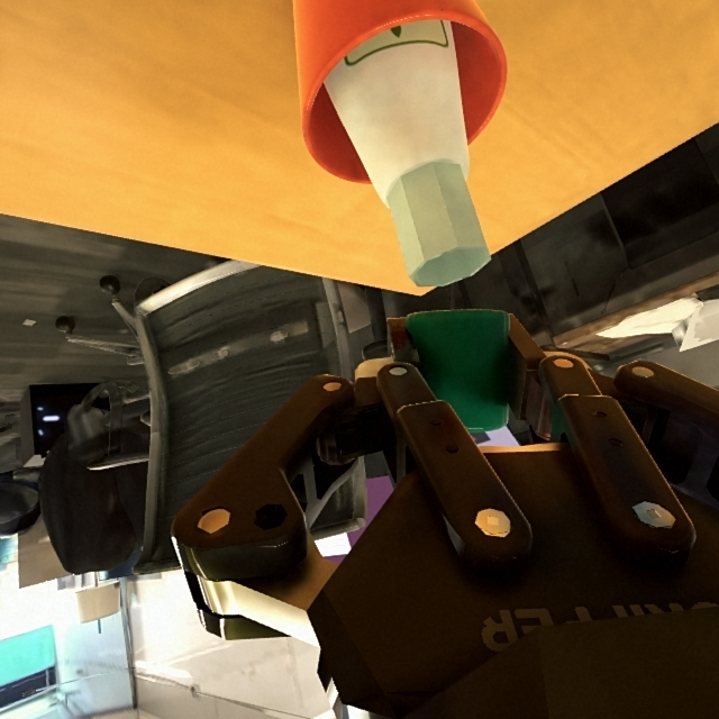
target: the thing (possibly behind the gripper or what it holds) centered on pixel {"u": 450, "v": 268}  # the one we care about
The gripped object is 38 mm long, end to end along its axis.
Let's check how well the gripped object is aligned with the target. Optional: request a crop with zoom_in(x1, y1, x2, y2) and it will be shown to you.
zoom_in(330, 210, 580, 460)
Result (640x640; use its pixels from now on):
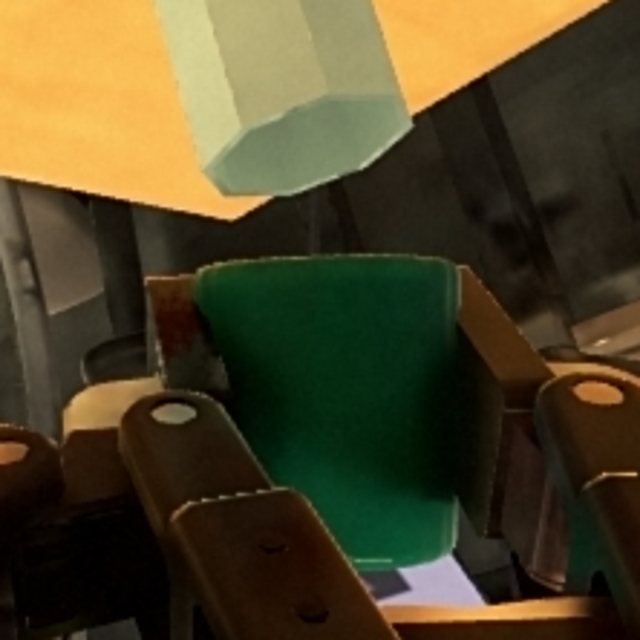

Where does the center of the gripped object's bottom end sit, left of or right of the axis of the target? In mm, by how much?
Left, 2.5 mm

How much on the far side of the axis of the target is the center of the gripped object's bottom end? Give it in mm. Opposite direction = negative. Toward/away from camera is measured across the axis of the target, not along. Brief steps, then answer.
Leading end at (323, 264), target at (307, 149)
Gap along the axis ≈ 15.0 mm
Pushed straight on, it lands at (292, 164)
Its miss has a component of 8.8 px away from the camera
Scale that way ≈ 2.9 px/mm
Offset = 8.8 / 2.9 = 3.0 mm
So: 3.0

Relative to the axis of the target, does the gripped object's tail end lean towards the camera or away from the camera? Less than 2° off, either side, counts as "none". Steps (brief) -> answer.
If it were straight, the gripped object would be seen about 72° from end-on
It's seen about 86° from end-on
Its tail end leans 86 - 72 = 14° away from the camera, so its leading end points towards the camera
So: Away

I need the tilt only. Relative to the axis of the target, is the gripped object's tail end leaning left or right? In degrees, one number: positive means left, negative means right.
16

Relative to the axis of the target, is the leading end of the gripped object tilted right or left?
Right

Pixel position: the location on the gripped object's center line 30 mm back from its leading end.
(325, 489)

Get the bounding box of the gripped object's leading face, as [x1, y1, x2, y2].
[193, 253, 459, 273]

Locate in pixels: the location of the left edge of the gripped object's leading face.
(193, 268)

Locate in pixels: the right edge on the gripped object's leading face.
(459, 260)

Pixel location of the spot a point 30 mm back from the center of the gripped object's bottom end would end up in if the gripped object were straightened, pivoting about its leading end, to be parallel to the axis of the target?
(389, 481)

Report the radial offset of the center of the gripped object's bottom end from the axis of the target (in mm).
3.9 mm
